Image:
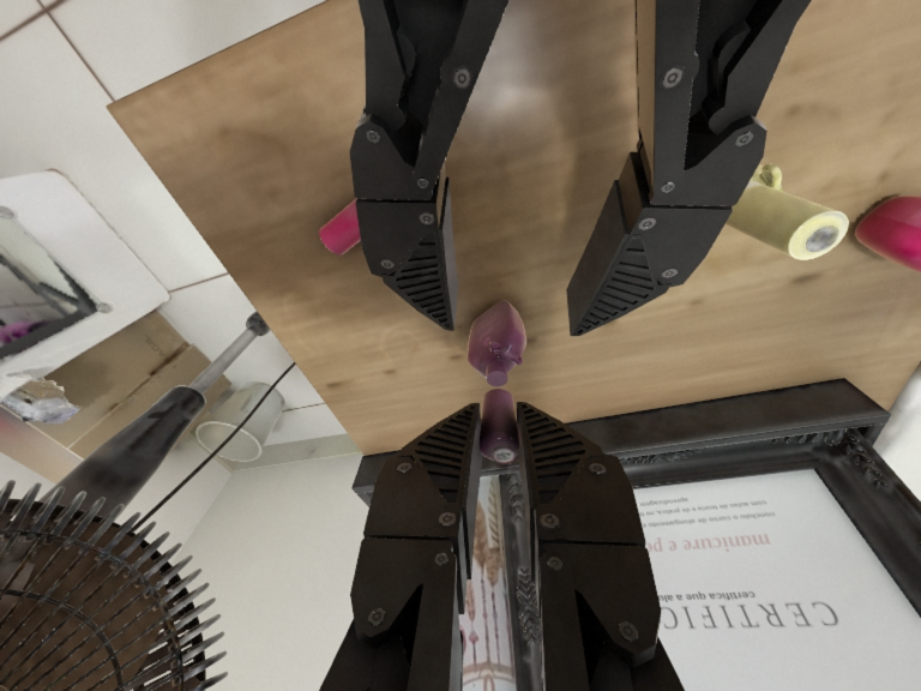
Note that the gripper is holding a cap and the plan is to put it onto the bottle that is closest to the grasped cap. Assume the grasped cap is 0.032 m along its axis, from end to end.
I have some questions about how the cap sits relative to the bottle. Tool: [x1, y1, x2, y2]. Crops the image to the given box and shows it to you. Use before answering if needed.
[400, 370, 550, 520]
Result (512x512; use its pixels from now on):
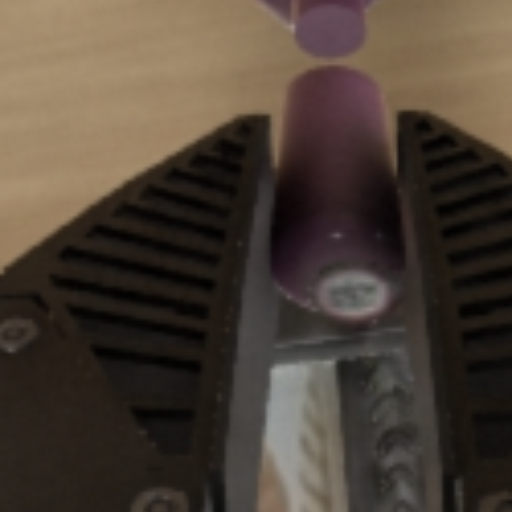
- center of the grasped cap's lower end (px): (333, 103)
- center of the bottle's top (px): (330, 32)
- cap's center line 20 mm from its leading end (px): (335, 204)
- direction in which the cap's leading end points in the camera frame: [0.08, -0.53, 0.84]
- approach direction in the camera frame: [0.06, -0.59, 0.80]
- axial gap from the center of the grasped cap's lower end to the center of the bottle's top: 15 mm
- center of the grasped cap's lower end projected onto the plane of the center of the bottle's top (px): (330, 33)
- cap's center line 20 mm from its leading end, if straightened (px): (337, 212)

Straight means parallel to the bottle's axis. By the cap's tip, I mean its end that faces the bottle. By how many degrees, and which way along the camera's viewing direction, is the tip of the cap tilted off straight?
4° away from the camera

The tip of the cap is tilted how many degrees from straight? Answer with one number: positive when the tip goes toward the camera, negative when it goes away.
-4°

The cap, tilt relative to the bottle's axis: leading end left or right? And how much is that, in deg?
1 deg right
